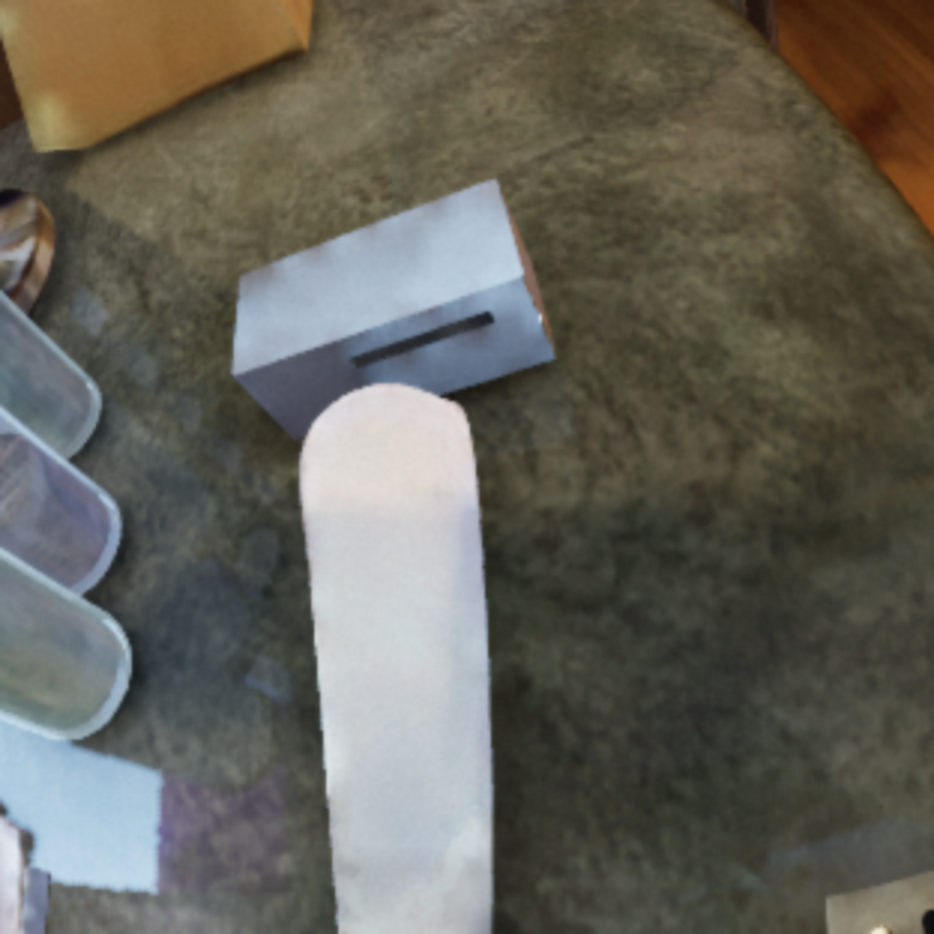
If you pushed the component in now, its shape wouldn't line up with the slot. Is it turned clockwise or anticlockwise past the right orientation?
It's turned clockwise past it.
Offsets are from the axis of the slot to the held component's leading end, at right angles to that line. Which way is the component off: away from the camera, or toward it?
toward
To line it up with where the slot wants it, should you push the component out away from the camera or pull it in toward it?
Push out
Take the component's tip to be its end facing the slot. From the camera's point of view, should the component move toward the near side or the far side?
Toward the far side.
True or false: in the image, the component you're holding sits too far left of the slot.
True
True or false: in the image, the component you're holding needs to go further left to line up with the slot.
False
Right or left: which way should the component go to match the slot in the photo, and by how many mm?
Right, 10.5 mm
